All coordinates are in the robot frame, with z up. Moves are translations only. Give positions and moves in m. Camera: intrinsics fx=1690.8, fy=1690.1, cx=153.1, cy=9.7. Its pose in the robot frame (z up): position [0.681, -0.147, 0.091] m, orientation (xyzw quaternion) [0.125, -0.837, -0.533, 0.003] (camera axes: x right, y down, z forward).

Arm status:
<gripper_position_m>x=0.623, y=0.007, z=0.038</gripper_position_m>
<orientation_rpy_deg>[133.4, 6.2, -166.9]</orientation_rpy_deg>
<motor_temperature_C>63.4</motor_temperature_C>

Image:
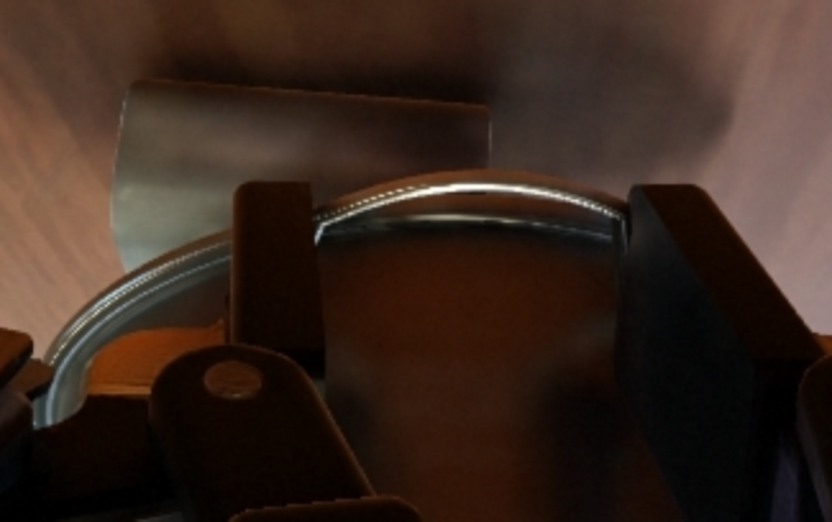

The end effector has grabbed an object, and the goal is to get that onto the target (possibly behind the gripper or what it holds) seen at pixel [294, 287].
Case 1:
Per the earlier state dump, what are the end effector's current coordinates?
x=0.623, y=0.007, z=0.038

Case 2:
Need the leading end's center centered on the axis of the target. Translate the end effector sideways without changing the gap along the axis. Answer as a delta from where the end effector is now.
x=0.015, y=0.006, z=0.000
